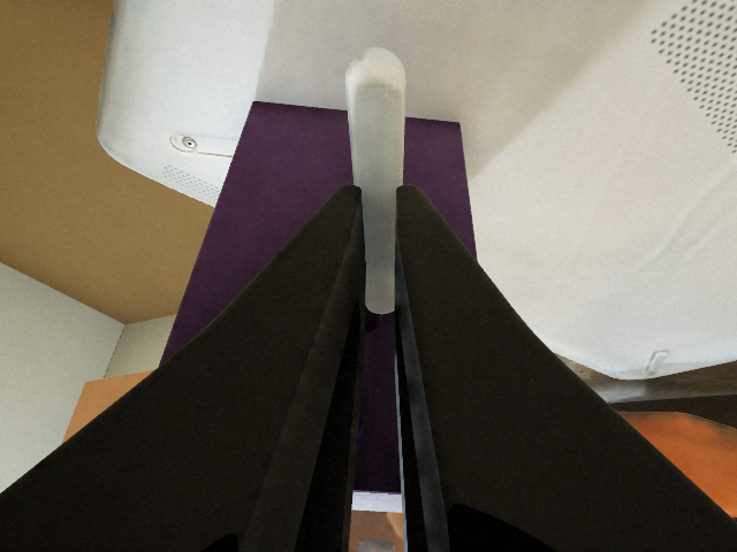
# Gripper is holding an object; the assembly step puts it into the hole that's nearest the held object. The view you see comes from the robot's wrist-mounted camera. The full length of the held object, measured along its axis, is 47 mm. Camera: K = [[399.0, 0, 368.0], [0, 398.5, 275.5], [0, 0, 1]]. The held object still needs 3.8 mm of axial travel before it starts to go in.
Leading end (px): (381, 313)
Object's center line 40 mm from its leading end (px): (375, 116)
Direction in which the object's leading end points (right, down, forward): [0.04, 0.62, 0.78]
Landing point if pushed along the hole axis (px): (379, 322)
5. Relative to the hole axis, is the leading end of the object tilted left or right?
Right
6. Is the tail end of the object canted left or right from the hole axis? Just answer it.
Left
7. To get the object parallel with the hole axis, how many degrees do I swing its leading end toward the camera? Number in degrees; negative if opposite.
-4
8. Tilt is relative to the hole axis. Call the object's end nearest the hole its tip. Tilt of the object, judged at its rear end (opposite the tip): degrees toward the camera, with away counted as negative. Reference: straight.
-4°
